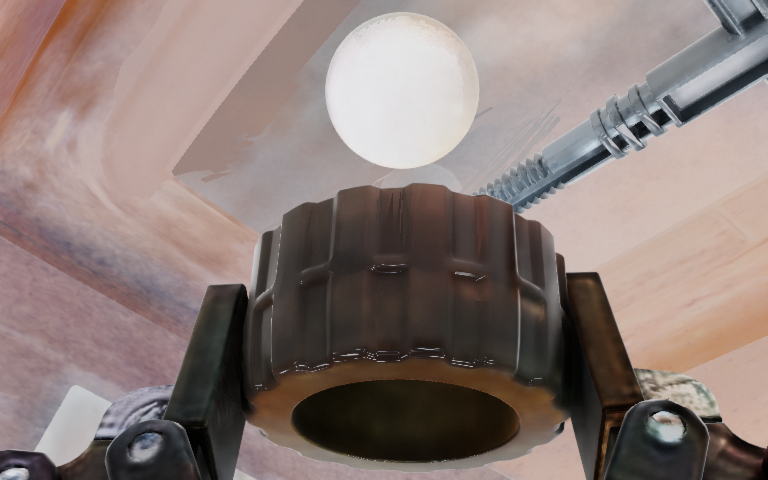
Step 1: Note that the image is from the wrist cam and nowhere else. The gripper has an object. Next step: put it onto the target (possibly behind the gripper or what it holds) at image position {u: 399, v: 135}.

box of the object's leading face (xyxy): [253, 178, 564, 341]
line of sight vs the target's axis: 35.4°
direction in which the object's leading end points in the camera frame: [0.03, -0.83, 0.55]
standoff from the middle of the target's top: 34 mm
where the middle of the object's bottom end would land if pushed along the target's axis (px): [412, 168]

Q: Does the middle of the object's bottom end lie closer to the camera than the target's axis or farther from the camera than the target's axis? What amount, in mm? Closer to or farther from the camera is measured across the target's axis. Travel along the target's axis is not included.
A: 9 mm farther

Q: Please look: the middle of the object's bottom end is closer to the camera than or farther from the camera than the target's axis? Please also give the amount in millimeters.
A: 9 mm farther

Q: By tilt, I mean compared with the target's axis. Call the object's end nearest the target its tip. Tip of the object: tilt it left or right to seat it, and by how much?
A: Right by 1.9°

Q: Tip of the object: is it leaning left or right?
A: Left.

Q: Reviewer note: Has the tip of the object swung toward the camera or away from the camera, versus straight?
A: The tip has swung 13.6° toward the camera.
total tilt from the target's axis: 13.7°
